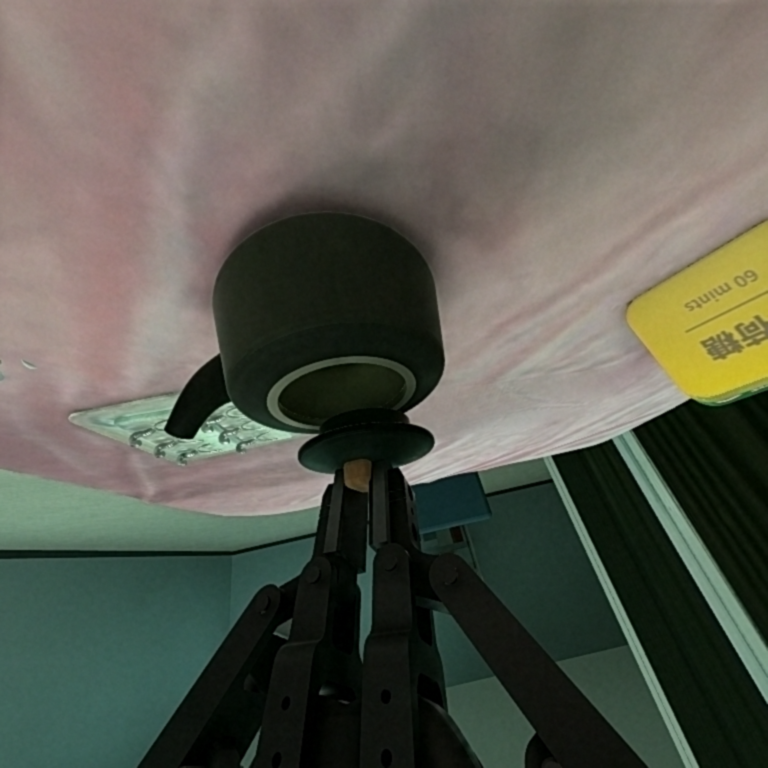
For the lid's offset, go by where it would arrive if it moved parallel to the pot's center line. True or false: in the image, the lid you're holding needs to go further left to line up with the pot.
True
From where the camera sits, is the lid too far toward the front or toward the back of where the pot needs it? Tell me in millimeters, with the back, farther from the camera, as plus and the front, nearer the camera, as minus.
+25.0 mm
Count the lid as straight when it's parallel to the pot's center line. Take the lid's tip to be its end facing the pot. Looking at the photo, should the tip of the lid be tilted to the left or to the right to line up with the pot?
To the left.
